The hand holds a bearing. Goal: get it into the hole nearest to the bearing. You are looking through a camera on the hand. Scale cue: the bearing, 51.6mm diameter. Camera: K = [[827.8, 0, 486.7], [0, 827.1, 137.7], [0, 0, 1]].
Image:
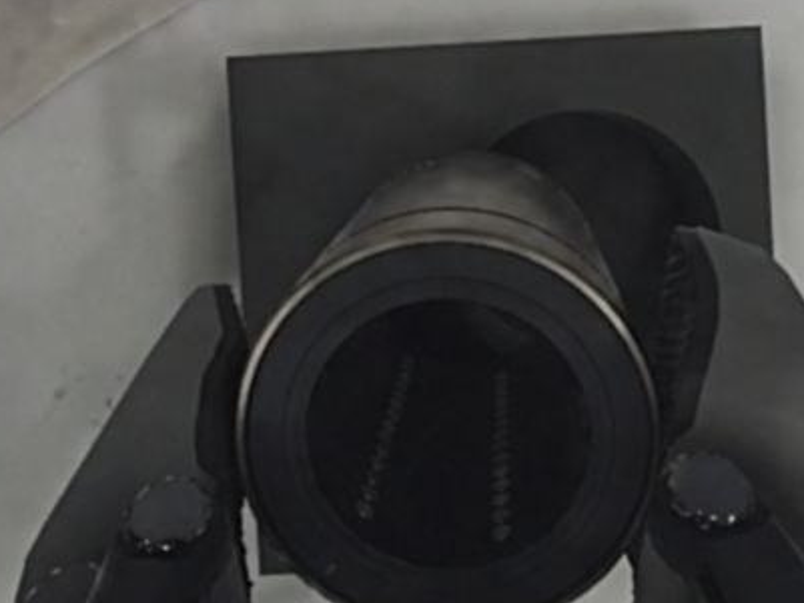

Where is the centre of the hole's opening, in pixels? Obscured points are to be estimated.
[584, 246]
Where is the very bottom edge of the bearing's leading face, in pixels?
[471, 397]
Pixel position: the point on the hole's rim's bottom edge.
[584, 383]
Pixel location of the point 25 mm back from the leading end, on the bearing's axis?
[465, 316]
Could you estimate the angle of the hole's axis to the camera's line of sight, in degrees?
11
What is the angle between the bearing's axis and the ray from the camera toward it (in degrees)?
16
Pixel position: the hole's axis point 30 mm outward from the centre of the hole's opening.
[605, 272]
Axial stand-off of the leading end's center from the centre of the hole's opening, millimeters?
Hard to tell from nearly end-on: about 0 to 10 mm. A side view would settle it.
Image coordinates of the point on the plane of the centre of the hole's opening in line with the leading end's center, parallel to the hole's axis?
[471, 272]
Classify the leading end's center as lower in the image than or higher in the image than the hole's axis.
lower
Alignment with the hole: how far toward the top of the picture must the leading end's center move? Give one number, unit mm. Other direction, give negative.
5.5
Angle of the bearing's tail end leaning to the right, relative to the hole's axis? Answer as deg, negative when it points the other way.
-1
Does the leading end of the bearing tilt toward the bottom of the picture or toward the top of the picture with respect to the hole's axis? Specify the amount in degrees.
6 degrees up
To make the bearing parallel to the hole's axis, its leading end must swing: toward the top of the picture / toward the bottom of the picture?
down
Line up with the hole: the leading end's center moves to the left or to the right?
right
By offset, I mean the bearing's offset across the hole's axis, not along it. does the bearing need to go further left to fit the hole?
no
